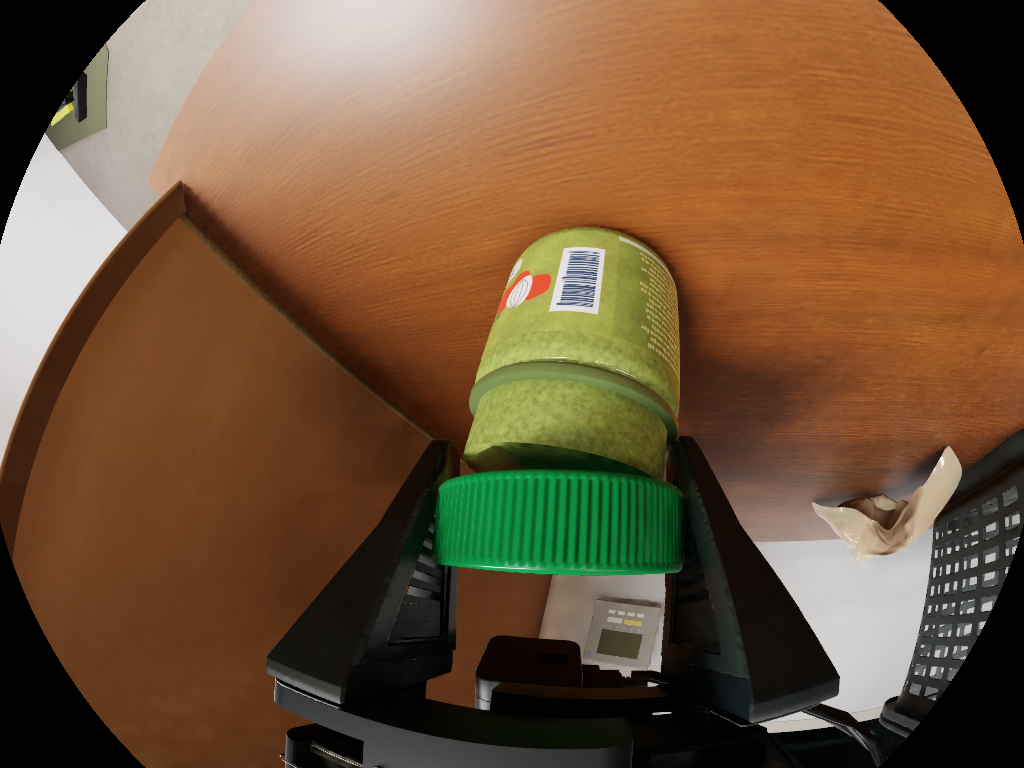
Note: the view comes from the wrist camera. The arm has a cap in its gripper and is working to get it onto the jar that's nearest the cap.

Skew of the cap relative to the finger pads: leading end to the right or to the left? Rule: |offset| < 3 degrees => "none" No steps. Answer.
none
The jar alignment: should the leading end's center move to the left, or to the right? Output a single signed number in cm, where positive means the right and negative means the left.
-0.11
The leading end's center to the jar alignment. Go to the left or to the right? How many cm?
Left, 0.11 cm
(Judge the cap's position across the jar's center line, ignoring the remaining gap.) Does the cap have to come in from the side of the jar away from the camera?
No
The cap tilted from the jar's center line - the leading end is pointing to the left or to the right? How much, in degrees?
Left, 9.0 degrees
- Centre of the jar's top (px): (560, 482)
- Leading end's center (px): (560, 503)
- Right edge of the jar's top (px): (658, 498)
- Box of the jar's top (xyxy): [462, 442, 663, 507]
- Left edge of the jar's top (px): (462, 462)
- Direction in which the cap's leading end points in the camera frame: [0.08, -0.87, 0.49]
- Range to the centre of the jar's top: 10.9 cm
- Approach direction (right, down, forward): [0.23, -0.85, 0.47]
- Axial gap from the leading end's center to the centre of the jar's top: 0.70 cm
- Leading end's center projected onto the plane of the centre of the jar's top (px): (564, 479)
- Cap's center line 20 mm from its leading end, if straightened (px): (544, 572)
